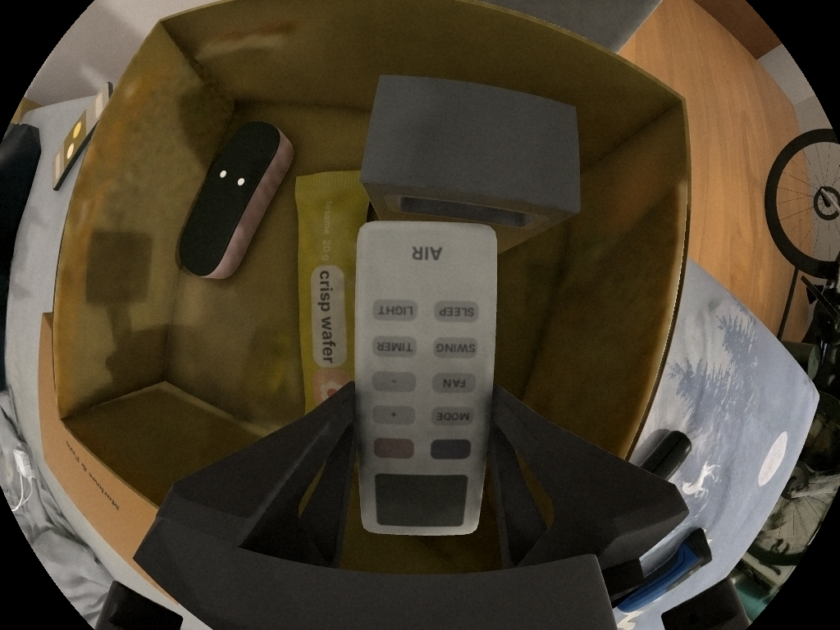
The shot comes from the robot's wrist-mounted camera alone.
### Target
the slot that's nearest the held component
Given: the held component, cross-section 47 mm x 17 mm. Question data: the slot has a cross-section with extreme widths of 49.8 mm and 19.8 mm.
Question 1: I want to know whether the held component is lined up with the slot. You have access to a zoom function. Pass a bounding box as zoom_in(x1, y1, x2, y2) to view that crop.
zoom_in(230, 140, 710, 620)
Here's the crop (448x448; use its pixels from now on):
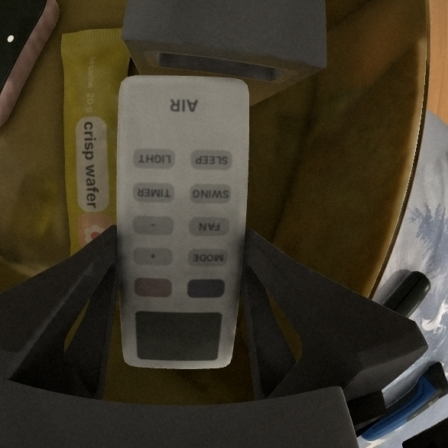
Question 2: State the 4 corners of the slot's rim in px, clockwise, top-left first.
[155, 52], [288, 70], [272, 81], [158, 66]
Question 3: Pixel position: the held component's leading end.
[184, 79]
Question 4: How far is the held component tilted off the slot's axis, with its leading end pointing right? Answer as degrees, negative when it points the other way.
-5.0
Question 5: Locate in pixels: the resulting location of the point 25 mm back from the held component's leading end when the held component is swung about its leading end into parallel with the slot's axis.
[177, 145]
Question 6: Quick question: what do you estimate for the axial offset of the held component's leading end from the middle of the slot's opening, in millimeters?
7.6
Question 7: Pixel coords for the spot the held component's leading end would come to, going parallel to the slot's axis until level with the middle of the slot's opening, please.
[186, 60]
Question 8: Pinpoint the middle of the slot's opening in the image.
[220, 67]
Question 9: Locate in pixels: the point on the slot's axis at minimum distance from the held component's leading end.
[218, 85]
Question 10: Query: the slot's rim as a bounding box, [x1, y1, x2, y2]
[155, 52, 288, 81]
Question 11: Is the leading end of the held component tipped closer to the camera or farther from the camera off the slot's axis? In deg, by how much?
1.0 deg farther
